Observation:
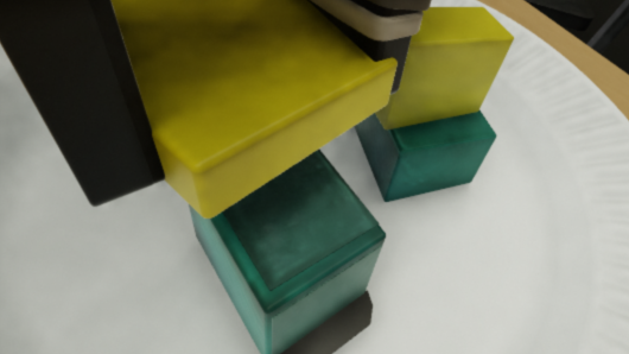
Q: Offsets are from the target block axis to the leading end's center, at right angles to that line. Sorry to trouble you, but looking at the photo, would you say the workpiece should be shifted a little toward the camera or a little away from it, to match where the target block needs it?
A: toward
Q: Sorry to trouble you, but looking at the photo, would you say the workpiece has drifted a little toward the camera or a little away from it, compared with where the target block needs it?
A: away
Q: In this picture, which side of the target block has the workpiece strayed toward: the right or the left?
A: It has strayed toward the left.
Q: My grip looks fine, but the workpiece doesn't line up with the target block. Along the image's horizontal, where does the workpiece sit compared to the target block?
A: To the left of it.
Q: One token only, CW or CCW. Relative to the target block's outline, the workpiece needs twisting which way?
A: CW
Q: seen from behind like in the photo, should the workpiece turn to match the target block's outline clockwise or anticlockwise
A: clockwise
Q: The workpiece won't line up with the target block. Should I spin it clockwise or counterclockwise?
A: Spin it 12° clockwise.
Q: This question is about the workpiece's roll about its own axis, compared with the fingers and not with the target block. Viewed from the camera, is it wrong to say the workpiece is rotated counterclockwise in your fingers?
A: No
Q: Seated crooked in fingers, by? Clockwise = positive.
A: -10°
